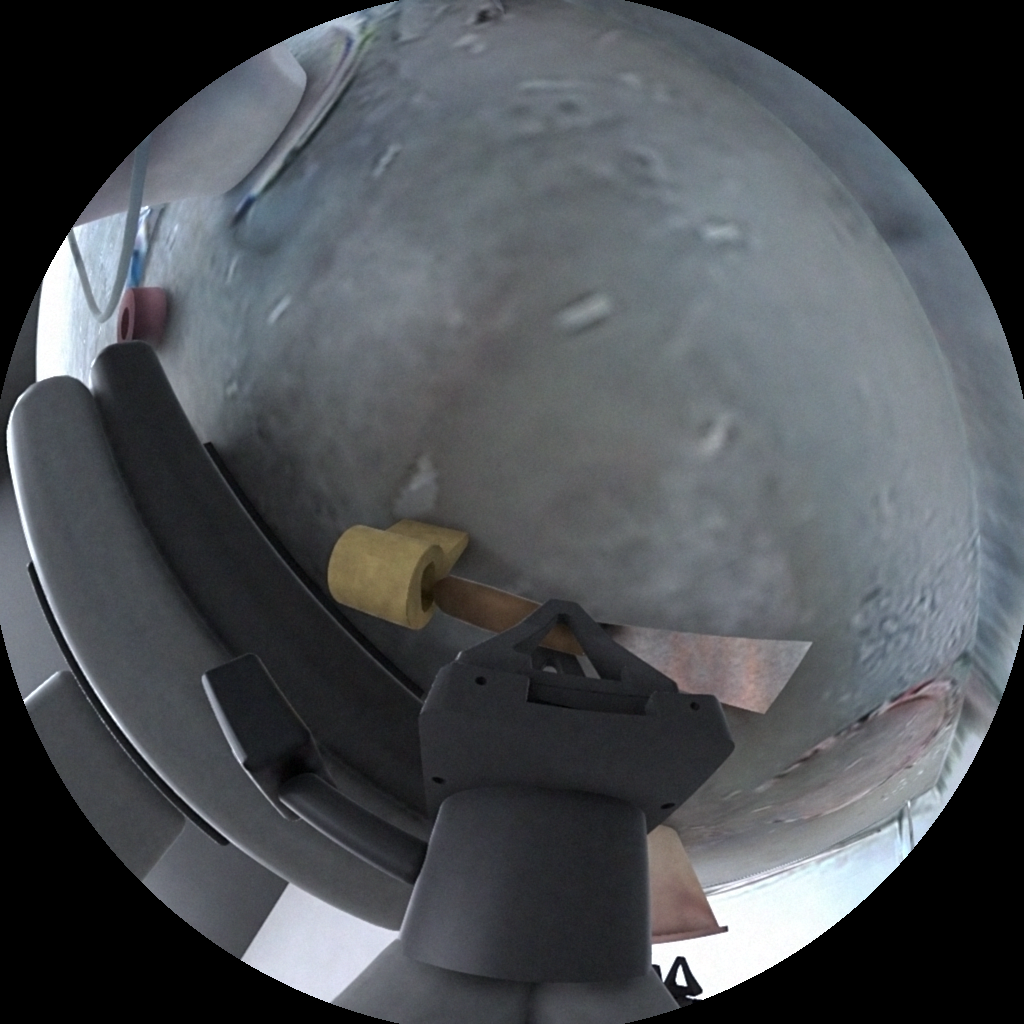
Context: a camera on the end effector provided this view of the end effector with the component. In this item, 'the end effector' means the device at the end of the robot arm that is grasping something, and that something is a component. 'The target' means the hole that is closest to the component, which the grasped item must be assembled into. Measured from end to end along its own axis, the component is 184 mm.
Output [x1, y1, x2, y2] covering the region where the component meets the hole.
[400, 490, 580, 670]
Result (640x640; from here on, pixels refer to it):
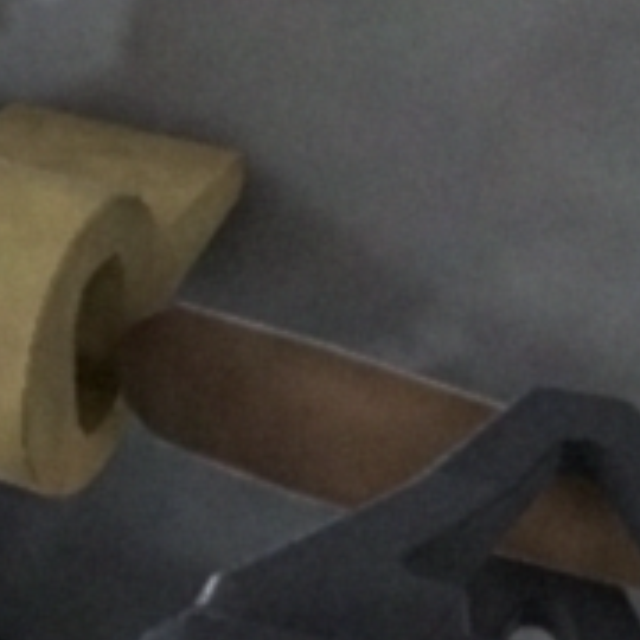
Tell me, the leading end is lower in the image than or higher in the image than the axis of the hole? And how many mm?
0.7 mm lower
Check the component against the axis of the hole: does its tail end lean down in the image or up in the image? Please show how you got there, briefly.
Leading end at (133, 361)
50 mm back along its center line: (457, 468)
If it were straight, that would be at (469, 446)
The difference has a component of 23.3 px down in the image
At about 7.3 px/mm, that's 23.3 / 7.3 = 3.2 mm
Its tail end leans asin(3.2 / 50) = 4° that way, so its leading end points up in the image
So: Down
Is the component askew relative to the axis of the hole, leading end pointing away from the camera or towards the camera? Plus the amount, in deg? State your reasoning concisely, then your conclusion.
If it were straight, the component would be seen about 70° from end-on
It's seen about 64° from end-on
Its tail end leans 70 - 64 = 6° towards the camera, so its leading end points away from the camera
So: 6 degrees away
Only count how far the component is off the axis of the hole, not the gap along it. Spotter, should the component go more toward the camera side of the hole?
Yes
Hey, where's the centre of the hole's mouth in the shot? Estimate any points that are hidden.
(101, 347)
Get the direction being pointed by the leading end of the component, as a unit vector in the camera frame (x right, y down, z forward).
[-0.93, -0.22, 0.31]
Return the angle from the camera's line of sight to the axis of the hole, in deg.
69
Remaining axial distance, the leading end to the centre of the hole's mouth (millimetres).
0.8 mm
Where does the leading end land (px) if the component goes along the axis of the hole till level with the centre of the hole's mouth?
(129, 360)
